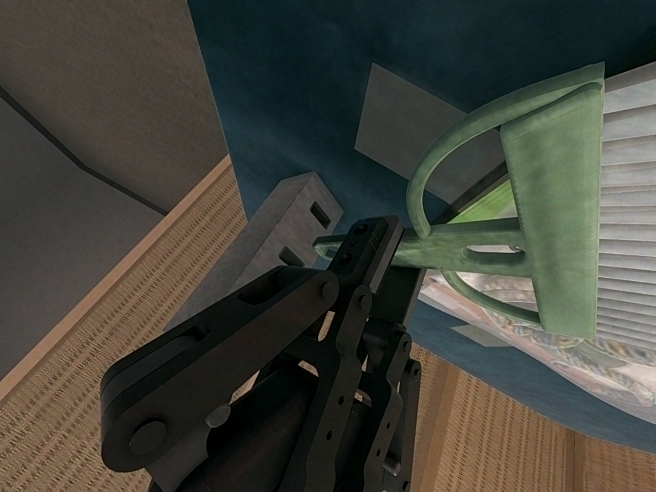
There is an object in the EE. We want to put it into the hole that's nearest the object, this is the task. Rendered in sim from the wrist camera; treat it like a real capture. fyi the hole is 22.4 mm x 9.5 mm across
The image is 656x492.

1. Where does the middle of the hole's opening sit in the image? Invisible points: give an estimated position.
(292, 260)
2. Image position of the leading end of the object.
(317, 248)
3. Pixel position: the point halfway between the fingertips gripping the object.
(391, 251)
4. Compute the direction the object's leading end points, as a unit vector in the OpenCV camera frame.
[-0.70, -0.01, 0.71]
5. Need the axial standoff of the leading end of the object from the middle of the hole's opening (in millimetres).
27
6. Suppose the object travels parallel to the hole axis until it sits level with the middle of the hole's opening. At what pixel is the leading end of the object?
(292, 246)
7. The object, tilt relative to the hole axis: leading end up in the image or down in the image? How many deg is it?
1° down
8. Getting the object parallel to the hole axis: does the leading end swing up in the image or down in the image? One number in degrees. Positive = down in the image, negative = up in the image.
-1
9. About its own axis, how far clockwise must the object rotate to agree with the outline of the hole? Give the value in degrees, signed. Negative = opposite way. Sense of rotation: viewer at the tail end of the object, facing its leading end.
0
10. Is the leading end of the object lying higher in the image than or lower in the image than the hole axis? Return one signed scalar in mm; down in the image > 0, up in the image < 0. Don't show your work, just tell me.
-11
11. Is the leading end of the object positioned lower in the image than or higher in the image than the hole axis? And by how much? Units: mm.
11 mm higher
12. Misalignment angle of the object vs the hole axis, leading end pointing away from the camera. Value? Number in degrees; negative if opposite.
1
